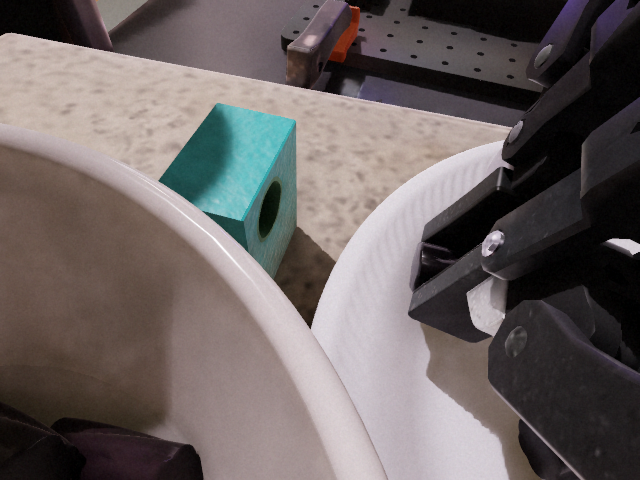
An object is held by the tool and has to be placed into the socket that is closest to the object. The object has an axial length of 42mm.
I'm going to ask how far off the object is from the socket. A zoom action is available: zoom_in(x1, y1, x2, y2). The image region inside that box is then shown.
zoom_in(240, 70, 550, 380)
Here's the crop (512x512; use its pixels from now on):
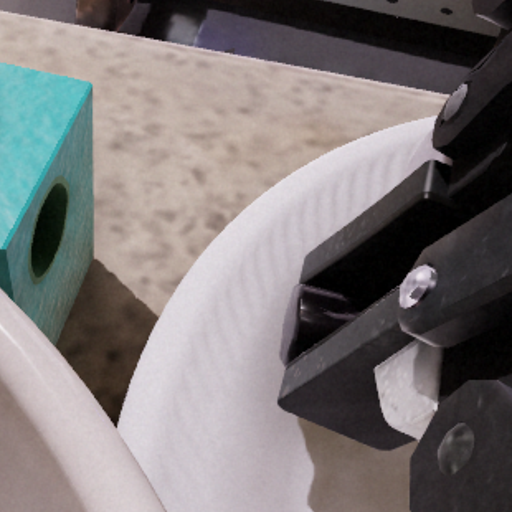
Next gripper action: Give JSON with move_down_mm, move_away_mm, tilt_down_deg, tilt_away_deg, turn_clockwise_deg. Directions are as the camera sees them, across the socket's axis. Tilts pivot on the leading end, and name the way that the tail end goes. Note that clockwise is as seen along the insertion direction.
{"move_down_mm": -5.2, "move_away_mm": -8.2, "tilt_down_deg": -1, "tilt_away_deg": -1, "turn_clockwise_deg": 0}
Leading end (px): (285, 322)
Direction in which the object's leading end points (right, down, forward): [-0.96, -0.27, 0.12]
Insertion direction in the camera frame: [-0.96, -0.25, 0.14]
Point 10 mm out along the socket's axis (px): (105, 244)
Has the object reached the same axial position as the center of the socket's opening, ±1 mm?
No
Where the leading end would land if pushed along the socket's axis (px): (54, 262)
